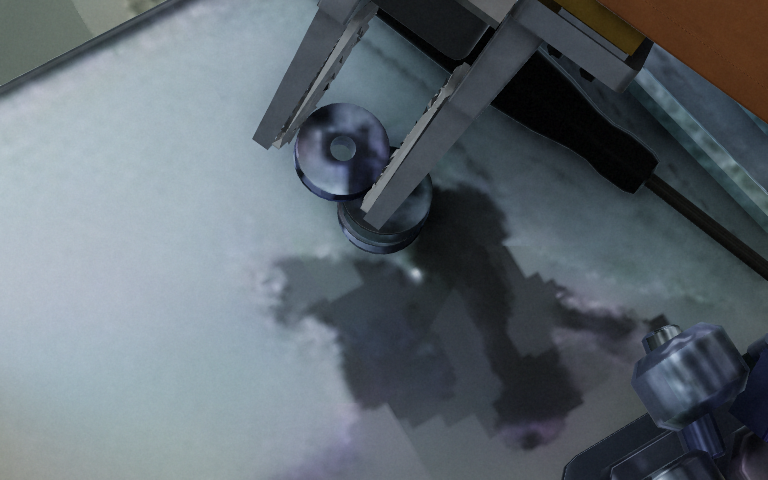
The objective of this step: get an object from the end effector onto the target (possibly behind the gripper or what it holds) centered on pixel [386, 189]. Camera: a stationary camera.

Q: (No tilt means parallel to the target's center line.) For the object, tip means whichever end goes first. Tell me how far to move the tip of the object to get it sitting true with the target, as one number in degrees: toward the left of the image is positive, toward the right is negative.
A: -6°
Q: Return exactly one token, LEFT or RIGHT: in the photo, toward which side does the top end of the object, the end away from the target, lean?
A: RIGHT
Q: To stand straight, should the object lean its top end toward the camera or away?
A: away
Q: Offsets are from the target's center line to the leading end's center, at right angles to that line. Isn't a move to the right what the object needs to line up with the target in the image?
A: Yes
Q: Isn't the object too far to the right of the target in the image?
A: No
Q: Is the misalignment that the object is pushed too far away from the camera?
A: Yes
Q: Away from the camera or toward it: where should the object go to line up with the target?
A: Toward it
